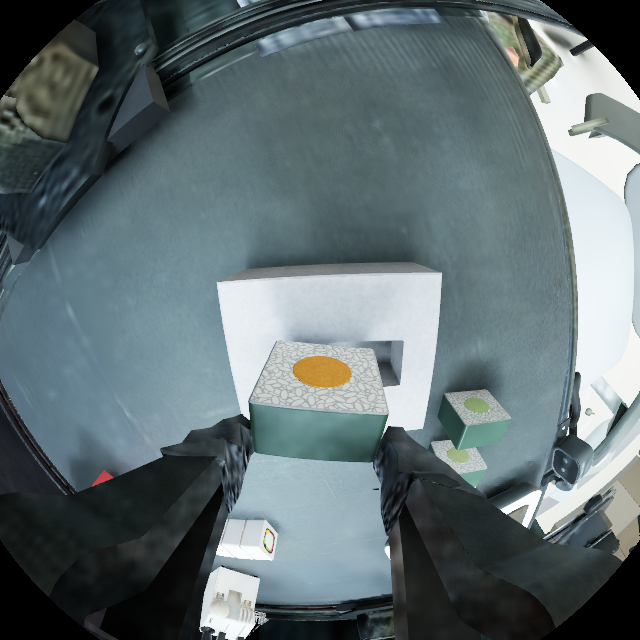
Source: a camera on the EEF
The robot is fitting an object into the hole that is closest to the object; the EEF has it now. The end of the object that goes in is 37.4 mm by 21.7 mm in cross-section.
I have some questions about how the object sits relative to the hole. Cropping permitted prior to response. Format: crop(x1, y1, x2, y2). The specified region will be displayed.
crop(190, 170, 510, 490)
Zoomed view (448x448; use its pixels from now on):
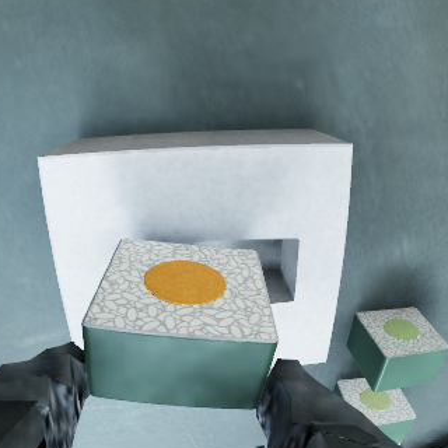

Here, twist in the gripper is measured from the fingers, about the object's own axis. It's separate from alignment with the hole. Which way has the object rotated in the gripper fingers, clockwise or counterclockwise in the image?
Counterclockwise

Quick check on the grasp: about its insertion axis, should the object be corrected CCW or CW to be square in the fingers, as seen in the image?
CW

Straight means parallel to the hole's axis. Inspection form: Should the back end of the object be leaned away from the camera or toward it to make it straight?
The back end should be leaned 4° toward the camera.

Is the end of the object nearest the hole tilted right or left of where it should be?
right

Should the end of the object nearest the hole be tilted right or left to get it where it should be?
left

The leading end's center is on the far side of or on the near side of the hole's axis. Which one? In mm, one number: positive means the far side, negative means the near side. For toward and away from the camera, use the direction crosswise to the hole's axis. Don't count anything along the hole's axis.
-7.2

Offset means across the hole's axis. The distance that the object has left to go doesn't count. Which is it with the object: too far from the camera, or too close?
Too close to the camera, 7.2 mm.

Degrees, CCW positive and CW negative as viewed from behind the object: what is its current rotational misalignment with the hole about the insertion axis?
-7°

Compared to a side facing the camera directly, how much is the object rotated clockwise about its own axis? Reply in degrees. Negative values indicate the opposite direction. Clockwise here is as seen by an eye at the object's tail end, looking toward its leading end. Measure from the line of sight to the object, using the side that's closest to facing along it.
1
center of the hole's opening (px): (236, 274)
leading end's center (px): (185, 276)
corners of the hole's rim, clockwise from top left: (171, 242), (299, 236), (294, 302), (176, 308)
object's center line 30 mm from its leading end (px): (180, 349)
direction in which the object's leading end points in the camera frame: [0.05, -0.37, 0.93]
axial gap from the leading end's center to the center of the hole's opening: 11.2 mm
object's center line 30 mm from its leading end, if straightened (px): (183, 342)
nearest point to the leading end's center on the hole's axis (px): (240, 292)
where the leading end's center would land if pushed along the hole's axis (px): (186, 259)
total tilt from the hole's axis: 4°
